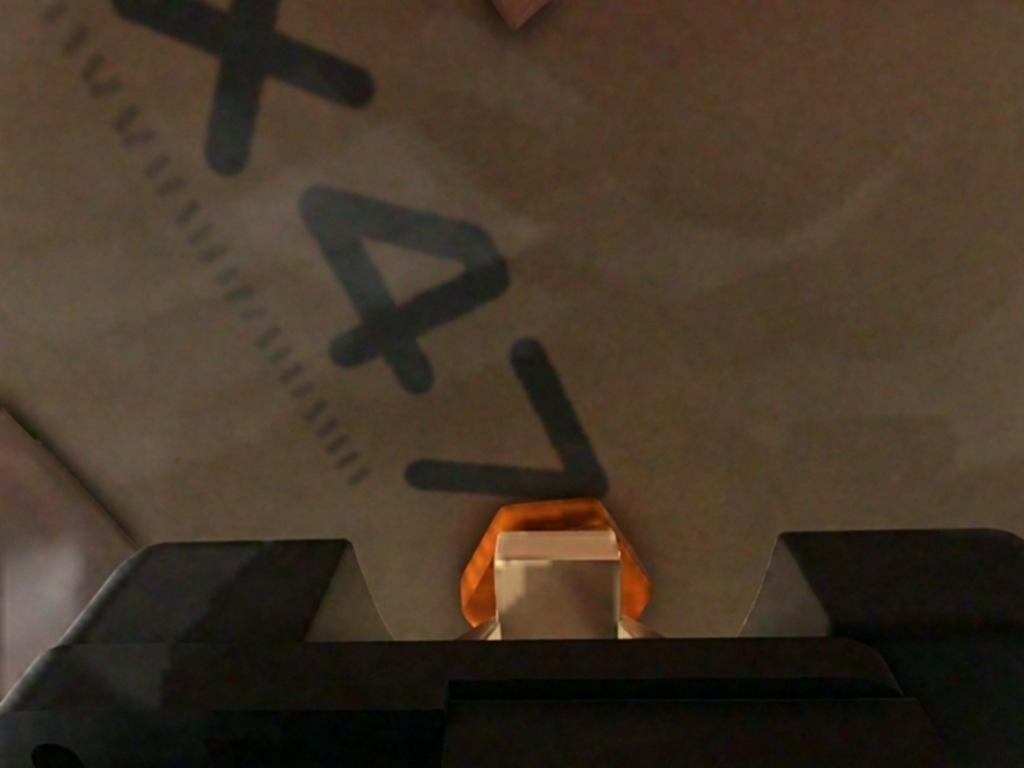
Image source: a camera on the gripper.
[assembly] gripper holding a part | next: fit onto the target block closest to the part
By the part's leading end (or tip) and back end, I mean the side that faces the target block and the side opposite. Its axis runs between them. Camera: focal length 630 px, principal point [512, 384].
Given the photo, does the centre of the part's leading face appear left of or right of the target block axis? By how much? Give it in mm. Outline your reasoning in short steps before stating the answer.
Leading end at [558, 632], target block at [559, 602]
Gap along the axis ≈ 11.2 mm
Pushed straight on, it lands at [551, 603]
Its miss has a component of 8.2 px left
Scale that way ≈ 3.63 px/mm
Offset = 8.2 / 3.63 = 2.3 mm
Answer: left, 2.3 mm
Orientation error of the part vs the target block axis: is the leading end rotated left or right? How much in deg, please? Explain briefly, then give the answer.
Leading end at [558, 632]
10 mm back along its center line: [559, 657]
If it were straight, that would be at [565, 660]
The difference has a component of 5.2 px left
At about 4.1 px/mm, that's 5.2 / 4.1 = 1.3 mm
Its back end leans asin(1.3 / 10) = 7° that way, so its leading end points right
Answer: right, 7 deg
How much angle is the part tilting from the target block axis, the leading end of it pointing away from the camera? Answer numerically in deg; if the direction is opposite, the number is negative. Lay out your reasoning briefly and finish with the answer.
Leading end at [558, 632]
10 mm back along its center line: [559, 657]
If it were straight, that would be at [565, 660]
The difference has a component of 4.6 px toward the camera
At about 3.2 px/mm, that's 4.6 / 3.2 = 1.4 mm
Its back end leans asin(1.4 / 10) = 8° that way, so its leading end points away from the camera
Answer: +8
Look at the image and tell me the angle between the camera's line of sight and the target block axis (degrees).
40 deg
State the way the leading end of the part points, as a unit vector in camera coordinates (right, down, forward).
[0.05, -0.23, 0.97]
